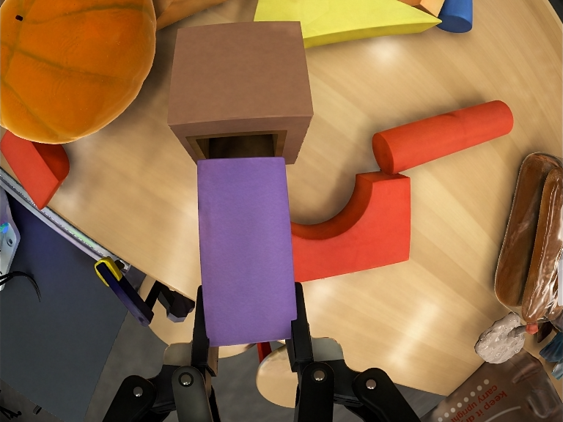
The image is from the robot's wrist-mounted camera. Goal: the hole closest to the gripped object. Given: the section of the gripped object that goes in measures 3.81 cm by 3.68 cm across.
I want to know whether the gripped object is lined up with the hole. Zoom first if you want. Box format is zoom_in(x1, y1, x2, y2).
zoom_in(70, 40, 420, 390)
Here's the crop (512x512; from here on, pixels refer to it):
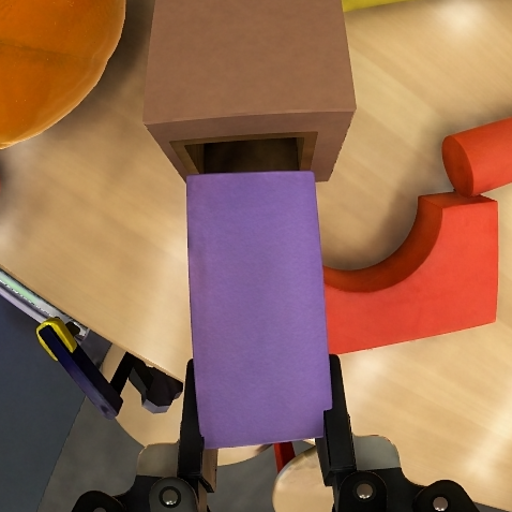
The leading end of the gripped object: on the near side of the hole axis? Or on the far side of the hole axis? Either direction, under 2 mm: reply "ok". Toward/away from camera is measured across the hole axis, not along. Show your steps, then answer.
Leading end at (248, 190), hole at (248, 162)
Gap along the axis ≈ 12.6 mm
Pushed straight in, it lands at (246, 154)
Its miss has a component of 7.4 px to the near side
Scale that way ≈ 1.04 px/mm
Offset = 7.4 / 1.04 = 7.1 mm
=> Near side
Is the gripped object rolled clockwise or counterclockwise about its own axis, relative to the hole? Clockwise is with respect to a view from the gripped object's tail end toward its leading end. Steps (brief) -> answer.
Across its leading end, its midline runs from (191, 193) to (303, 189)
Matched to the hole, that would run from (192, 195) to (304, 187)
So it's rolled about 7° clockwise
=> Clockwise
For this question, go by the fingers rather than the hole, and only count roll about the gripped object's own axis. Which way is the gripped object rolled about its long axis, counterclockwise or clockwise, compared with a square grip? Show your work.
Across its leading end, its midline runs from (191, 193) to (303, 189)
Square in the fingers, that would run from (192, 195) to (304, 187)
So it's rolled about 6° clockwise
=> Clockwise
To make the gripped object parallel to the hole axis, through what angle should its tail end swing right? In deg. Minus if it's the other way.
0
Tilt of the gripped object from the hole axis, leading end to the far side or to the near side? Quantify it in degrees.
Far side, 1 degree
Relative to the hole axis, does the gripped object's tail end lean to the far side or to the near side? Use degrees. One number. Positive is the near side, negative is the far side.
1
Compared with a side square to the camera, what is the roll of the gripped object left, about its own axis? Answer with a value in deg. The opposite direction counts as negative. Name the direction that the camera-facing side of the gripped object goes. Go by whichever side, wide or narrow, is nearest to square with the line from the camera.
-3
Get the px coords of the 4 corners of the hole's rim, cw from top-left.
(183, 145), (304, 136), (299, 176), (204, 182)
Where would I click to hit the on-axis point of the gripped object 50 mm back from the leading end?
(258, 348)
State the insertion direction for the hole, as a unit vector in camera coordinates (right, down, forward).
[-0.07, -0.99, 0.14]
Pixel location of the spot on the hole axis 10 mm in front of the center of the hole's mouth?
(249, 189)
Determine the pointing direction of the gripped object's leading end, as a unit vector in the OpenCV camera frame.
[-0.08, -0.99, 0.15]
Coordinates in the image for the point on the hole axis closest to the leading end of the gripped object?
(249, 196)
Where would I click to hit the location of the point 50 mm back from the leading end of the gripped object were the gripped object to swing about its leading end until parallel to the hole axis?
(257, 348)
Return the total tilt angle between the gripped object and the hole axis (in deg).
1 degree
